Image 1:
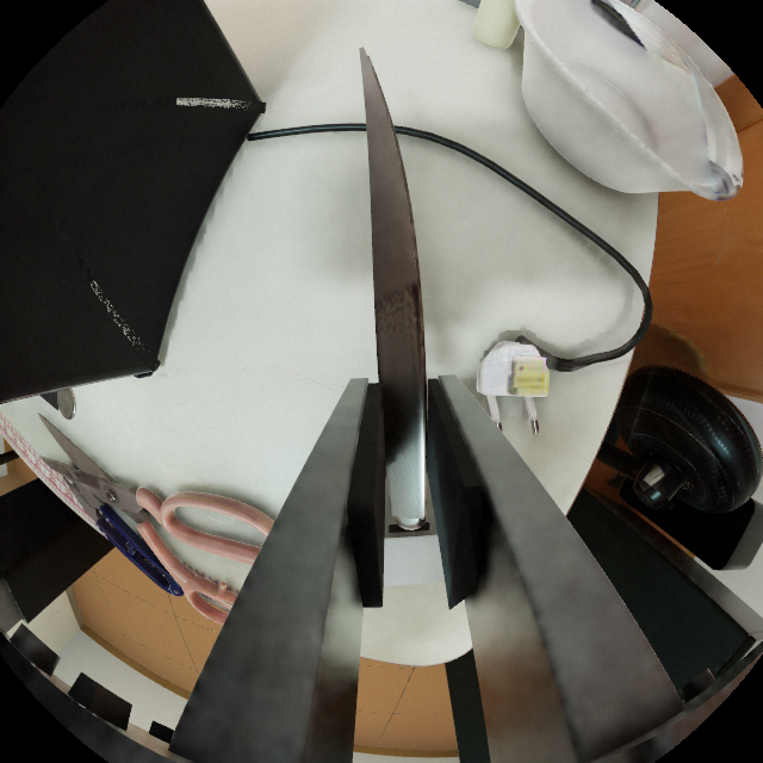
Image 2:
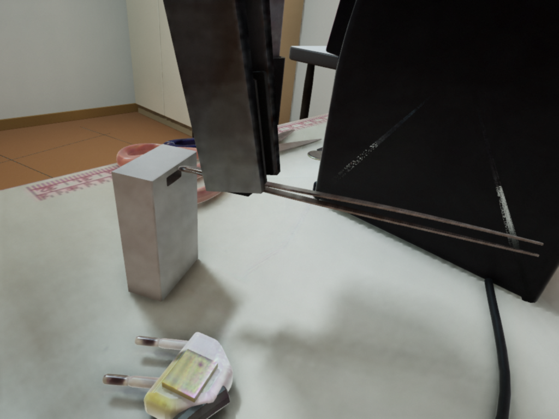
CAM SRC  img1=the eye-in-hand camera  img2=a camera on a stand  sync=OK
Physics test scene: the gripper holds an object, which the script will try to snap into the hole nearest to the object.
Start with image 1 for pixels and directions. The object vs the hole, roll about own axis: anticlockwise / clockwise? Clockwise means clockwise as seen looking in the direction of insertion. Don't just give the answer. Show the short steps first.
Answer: Across its leading end, its midline runs from (397, 528) to (421, 531)
Matched to the hole, that would run from (397, 530) to (422, 528)
So it's rolled about 19° clockwise
Answer: clockwise

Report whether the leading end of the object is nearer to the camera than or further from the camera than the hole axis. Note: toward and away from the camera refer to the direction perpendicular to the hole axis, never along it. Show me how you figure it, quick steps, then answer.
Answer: Image 1: leading end at (409, 529), hole at (409, 527)
Image 2: leading end at (179, 167), hole at (174, 177)
Let g be the gap along the axis, d the offset away from image 1's camera, and s the offset to the right in image 1
s ≈ 0.0 mm
In image 1 it looks -0.7 mm out along the axis: 0.83 g + 0.56 d = -0.7
In image 2 it looks -4.8 mm across the axis (down is positive): 0.9 d + 0.45 s = -4.8
Solving: g = 2.8 mm, d = -5.3 mm
Answer: nearer

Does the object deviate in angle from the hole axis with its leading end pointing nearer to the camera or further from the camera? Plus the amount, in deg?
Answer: 1 degree nearer

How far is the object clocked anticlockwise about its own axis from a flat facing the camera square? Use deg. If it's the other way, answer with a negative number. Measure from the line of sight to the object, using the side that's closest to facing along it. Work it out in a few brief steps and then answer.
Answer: Across its leading end, its midline runs from (397, 528) to (421, 531)
Square to the camera, that would run from (397, 530) to (422, 529)
So it's rolled about 17° clockwise
Answer: -17

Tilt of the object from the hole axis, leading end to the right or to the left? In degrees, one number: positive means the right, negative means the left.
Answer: +1

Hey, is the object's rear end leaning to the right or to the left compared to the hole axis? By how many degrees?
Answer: 1 degree left

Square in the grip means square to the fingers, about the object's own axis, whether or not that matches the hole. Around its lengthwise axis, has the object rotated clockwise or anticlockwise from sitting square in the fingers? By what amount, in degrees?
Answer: 18 degrees clockwise
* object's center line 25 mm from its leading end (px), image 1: (404, 443)
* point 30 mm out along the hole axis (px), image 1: (405, 429)
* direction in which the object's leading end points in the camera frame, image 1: [0.08, 0.99, 0.12]
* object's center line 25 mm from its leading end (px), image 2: (233, 179)
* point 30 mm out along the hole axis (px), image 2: (237, 191)
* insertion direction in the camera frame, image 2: [-0.95, -0.23, 0.19]
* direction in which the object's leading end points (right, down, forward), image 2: [-0.96, -0.23, 0.18]
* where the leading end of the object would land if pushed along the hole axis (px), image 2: (174, 165)
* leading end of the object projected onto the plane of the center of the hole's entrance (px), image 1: (409, 537)

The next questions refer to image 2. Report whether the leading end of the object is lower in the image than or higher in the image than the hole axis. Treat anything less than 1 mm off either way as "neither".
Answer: higher

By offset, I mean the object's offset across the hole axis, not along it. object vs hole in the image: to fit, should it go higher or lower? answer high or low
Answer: low
